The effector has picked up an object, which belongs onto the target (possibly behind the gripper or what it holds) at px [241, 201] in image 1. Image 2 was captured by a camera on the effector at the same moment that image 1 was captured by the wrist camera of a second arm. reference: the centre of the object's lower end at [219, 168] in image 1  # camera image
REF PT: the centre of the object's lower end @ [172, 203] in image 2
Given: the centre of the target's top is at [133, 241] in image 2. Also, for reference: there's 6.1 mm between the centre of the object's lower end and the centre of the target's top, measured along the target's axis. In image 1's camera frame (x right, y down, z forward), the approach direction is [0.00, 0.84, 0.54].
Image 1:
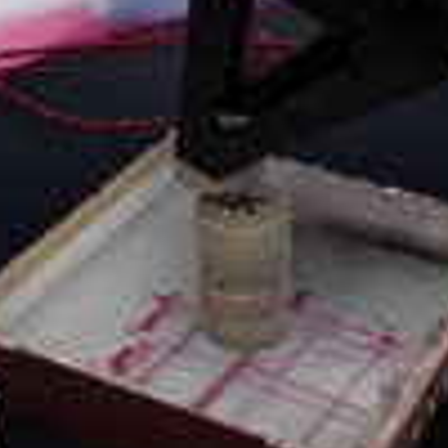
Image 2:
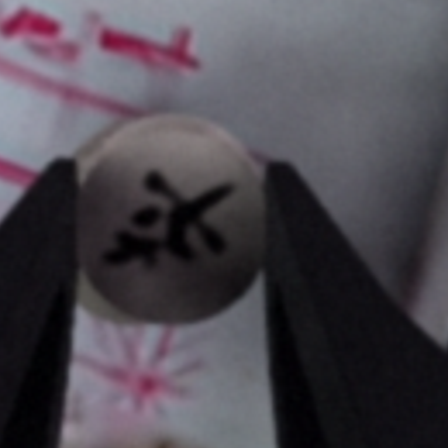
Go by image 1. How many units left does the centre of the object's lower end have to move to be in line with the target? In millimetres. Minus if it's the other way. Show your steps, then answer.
Leading end at [219, 168], target at [241, 201]
Gap along the axis ≈ 6.1 mm
Pushed straight on, it lands at [219, 187]
Its miss has a component of 22.3 px left
Scale that way ≈ 3.59 px/mm
Offset = 22.3 / 3.59 = 6.2 mm
Answer: -6.2
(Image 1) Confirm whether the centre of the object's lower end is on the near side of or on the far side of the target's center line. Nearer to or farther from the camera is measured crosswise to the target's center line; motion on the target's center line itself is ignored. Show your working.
Image 1: leading end at [219, 168], target at [241, 201]
Image 2: leading end at [172, 203], target at [133, 241]
Let g be the gap along the axis, d the offset away from image 1's camera, and s the offset to the right in image 1
s ≈ -6.2 mm
In image 1 it looks 9.0 mm out along the axis: 0.85 g + 0.53 d + 0.01 s = 9.0
In image 2 it looks 4.6 mm across the axis (right is positive): 0.93 d + 0.36 s = 4.6
Solving: g = 6.1 mm, d = 7.3 mm
Answer: far side
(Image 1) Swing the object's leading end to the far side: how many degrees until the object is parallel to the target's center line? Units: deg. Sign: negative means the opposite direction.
0
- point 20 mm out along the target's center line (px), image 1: [242, 138]
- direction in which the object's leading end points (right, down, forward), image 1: [-0.02, 0.84, 0.55]
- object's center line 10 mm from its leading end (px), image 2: [171, 227]
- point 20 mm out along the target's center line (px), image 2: [123, 295]
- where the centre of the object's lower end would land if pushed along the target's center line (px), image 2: [173, 191]
